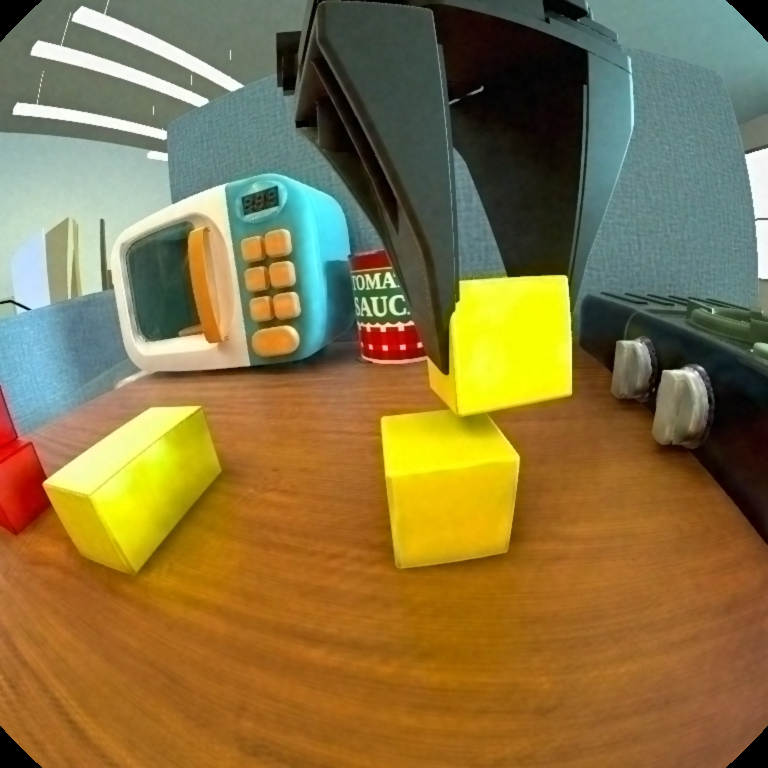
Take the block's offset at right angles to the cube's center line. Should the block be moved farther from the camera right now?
No

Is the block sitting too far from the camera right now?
Yes

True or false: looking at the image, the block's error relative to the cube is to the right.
True

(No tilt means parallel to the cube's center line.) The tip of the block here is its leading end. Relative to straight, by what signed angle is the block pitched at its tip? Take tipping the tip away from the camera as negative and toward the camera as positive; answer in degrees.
+5°

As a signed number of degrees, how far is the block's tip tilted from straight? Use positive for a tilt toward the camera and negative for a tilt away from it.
+5°

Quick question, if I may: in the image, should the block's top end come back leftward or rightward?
It should come back 3° rightward.

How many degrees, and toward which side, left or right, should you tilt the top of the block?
3 degrees, right
